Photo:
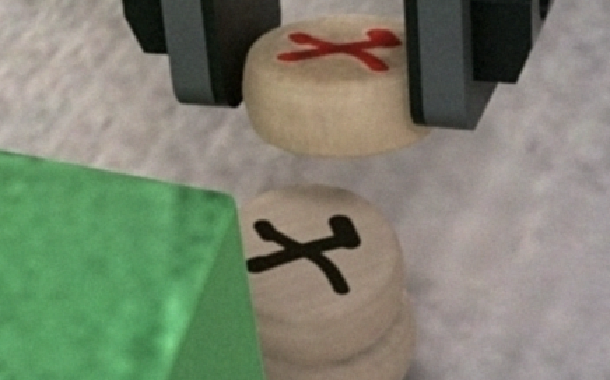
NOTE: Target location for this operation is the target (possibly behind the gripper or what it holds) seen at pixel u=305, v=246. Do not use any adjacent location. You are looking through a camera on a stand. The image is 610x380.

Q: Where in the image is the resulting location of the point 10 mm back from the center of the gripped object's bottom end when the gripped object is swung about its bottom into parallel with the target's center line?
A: (341, 62)
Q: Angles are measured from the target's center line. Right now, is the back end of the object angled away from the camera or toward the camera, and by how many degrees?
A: Away from the camera, 20.4 degrees
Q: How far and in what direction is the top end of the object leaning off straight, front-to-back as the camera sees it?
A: 20.4° away from the camera
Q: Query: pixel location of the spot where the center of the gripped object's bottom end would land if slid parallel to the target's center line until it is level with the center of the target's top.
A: (352, 211)
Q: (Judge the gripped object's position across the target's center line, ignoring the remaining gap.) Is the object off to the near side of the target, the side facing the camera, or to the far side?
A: far
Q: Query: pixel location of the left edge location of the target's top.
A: (212, 252)
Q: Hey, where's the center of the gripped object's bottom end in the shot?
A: (345, 122)
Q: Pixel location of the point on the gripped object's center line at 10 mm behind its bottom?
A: (342, 46)
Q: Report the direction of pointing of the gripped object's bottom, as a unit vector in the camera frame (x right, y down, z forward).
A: [0.08, 0.93, 0.36]
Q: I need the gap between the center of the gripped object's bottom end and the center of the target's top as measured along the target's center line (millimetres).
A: 16 mm
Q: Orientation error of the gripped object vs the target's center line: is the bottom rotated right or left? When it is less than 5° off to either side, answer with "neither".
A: neither
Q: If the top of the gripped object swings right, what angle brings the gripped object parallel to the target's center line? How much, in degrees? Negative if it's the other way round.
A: -1.6
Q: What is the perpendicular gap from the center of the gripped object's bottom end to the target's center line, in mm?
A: 8 mm
